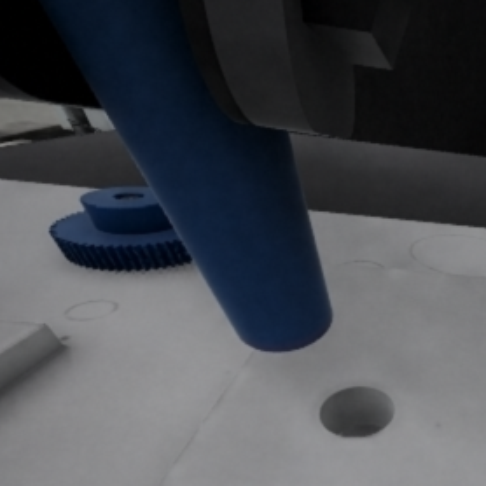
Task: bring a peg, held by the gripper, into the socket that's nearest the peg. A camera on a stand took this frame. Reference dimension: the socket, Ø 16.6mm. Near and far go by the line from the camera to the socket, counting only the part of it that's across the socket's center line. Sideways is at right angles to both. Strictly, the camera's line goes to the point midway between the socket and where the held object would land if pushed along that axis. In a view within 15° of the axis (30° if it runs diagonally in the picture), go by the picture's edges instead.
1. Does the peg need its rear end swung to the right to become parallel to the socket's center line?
Yes
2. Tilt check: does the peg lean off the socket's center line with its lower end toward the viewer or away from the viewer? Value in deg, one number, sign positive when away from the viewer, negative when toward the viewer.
13
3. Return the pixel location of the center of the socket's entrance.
(358, 409)
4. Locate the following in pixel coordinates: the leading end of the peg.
(286, 319)
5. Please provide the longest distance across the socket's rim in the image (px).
75 px
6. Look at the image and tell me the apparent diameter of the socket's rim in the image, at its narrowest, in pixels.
50 px
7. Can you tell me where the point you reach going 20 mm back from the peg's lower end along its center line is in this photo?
(237, 200)
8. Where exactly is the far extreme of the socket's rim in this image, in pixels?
(351, 386)
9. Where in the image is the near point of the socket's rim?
(364, 436)
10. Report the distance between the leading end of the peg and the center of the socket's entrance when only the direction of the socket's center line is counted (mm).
24.8 mm
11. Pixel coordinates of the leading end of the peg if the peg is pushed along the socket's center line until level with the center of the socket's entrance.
(312, 418)
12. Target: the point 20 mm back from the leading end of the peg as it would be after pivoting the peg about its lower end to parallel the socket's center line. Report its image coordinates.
(250, 187)
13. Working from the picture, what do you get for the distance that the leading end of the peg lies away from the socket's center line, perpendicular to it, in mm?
10.0 mm
